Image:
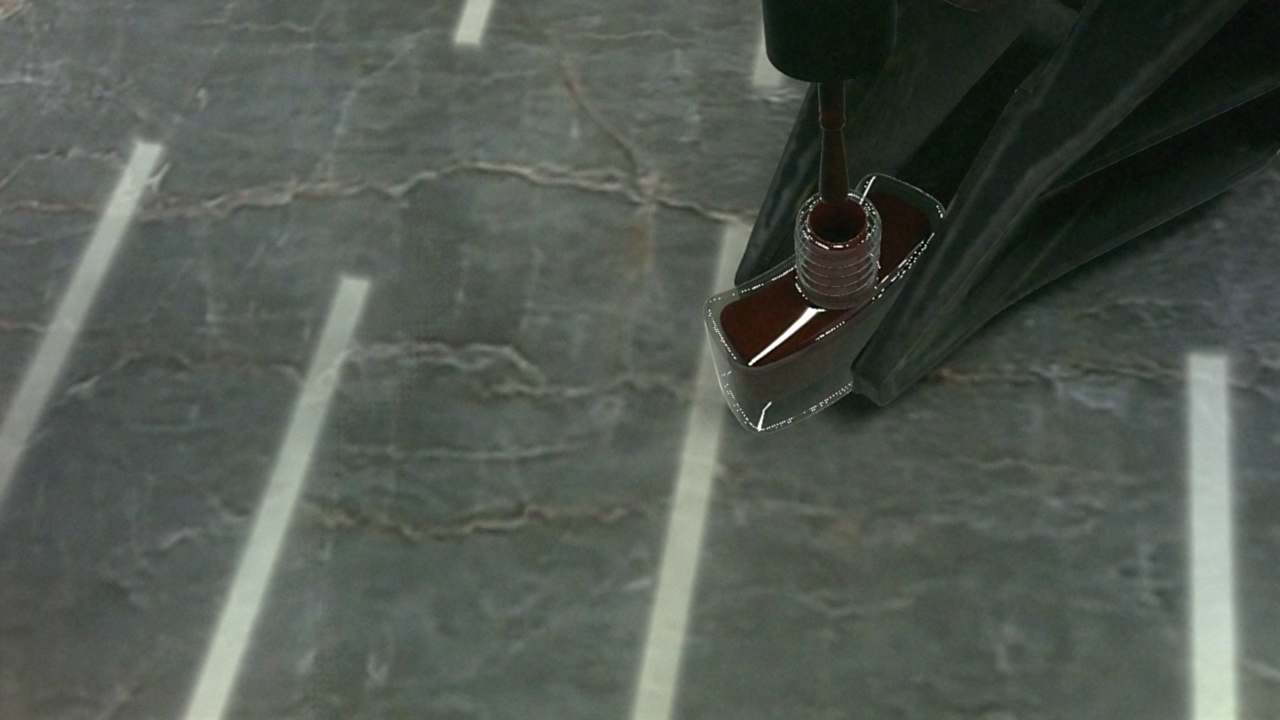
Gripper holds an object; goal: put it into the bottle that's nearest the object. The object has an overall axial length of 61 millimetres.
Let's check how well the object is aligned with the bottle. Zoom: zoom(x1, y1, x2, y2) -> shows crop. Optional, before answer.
zoom(750, 40, 1000, 290)
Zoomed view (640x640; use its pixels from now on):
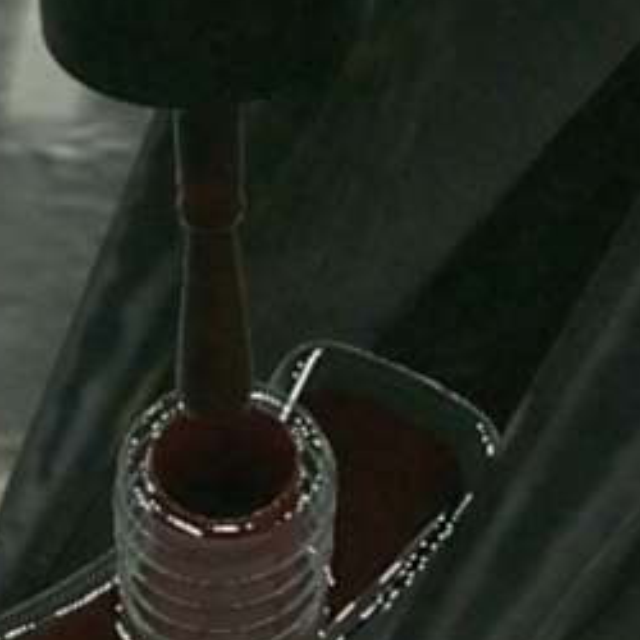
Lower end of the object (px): [216, 407]
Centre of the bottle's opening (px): [224, 459]
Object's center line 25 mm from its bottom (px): [204, 9]
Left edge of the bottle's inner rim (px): [154, 458]
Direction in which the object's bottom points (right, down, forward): [0.16, 0.61, 0.77]
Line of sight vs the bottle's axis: 33°
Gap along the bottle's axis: 2 mm
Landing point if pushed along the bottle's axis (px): [215, 431]

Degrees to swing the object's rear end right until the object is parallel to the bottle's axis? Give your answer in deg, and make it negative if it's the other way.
+3

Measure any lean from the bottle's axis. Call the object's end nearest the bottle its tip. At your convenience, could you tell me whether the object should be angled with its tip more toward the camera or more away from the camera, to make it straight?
Away

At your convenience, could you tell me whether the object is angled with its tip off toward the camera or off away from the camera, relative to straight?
Toward

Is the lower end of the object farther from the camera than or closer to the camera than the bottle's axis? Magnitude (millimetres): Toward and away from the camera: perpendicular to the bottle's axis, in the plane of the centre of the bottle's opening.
Farther, 2 mm

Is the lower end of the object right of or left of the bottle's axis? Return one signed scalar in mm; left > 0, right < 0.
+1
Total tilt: 13°
